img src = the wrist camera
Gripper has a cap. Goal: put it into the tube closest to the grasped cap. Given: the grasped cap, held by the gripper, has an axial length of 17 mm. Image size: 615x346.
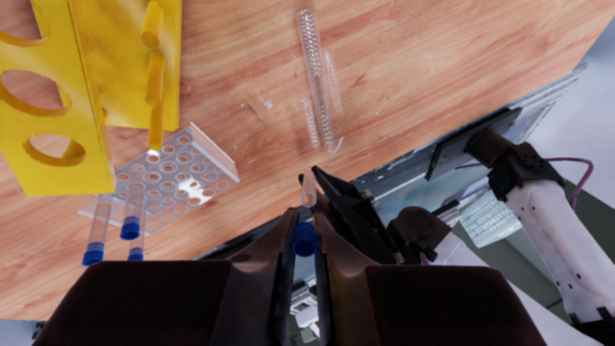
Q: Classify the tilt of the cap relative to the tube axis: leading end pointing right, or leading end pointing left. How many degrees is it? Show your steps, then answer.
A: Leading end at (304, 227)
10 mm back along its center line: (304, 239)
If it were straight, that would be at (304, 236)
The difference has a component of 0.4 px right
At about 1.8 px/mm, that's 0.4 / 1.8 = 0.2 mm
Its tail end leans asin(0.2 / 10) = 1° that way, so its leading end points left
Final answer: Left, 1°
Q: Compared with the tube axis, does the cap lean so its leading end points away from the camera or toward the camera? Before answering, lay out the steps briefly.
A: Leading end at (304, 227)
10 mm back along its center line: (304, 239)
If it were straight, that would be at (304, 236)
The difference has a component of 2.8 px away from the camera
At about 1.56 px/mm, that's 2.8 / 1.56 = 1.8 mm
Its tail end leans asin(1.8 / 10) = 10° that way, so its leading end points toward the camera
Final answer: Toward
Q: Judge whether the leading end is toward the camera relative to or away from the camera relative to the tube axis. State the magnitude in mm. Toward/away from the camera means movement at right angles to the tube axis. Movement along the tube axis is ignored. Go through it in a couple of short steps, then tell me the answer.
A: Leading end at (304, 227), tube at (308, 199)
Gap along the axis ≈ 32.5 mm
Pushed straight in, it lands at (306, 203)
Its miss has a component of 4.0 px away from the camera
Scale that way ≈ 1.25 px/mm
Offset = 4.0 / 1.25 = 3.2 mm
Final answer: Away, 3.2 mm
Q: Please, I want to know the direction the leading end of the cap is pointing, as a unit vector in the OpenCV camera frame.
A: [0.02, -0.46, 0.89]
